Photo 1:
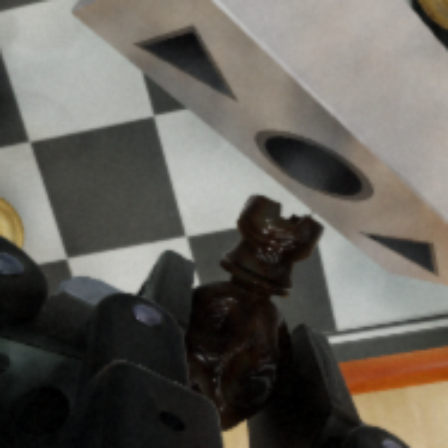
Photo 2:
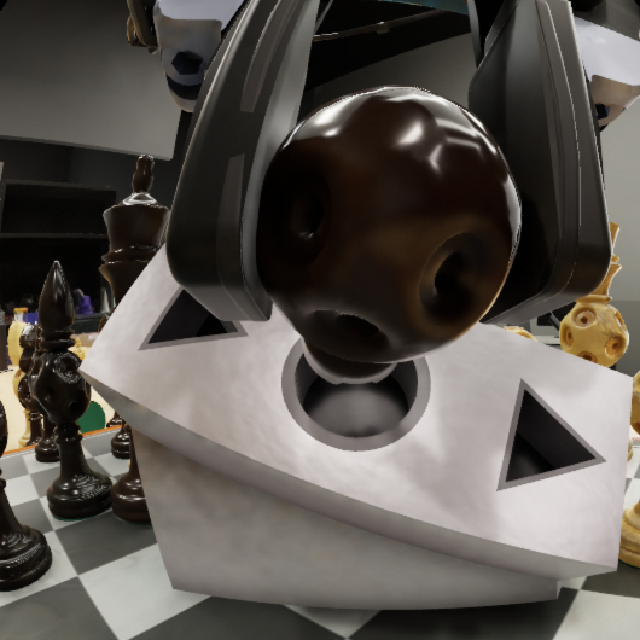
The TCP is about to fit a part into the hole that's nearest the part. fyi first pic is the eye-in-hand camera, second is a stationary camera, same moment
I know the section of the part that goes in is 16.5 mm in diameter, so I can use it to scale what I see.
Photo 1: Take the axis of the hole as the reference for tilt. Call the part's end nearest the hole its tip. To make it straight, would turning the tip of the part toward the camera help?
No
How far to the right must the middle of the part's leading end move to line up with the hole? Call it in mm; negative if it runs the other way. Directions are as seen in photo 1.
0
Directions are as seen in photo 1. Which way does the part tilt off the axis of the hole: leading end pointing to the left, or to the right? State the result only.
left
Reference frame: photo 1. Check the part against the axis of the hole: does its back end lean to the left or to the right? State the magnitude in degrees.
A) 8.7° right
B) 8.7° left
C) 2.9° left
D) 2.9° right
D
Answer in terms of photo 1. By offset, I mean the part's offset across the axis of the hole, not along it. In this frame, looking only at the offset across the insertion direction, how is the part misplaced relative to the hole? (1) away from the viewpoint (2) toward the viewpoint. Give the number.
2
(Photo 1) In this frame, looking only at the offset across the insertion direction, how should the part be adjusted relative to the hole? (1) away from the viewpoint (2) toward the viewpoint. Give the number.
1
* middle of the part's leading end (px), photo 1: (288, 208)
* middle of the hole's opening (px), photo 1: (312, 167)
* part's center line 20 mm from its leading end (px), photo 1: (245, 303)
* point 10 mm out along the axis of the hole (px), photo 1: (291, 208)
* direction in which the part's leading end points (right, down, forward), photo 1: [0.42, -0.89, 0.18]
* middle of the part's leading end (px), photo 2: (352, 337)
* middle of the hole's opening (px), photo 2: (356, 378)
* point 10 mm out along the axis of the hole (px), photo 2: (357, 348)
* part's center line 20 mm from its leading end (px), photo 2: (371, 274)
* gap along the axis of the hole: 11 mm
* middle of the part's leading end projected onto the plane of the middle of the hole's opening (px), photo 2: (351, 370)
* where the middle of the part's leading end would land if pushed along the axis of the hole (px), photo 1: (311, 163)
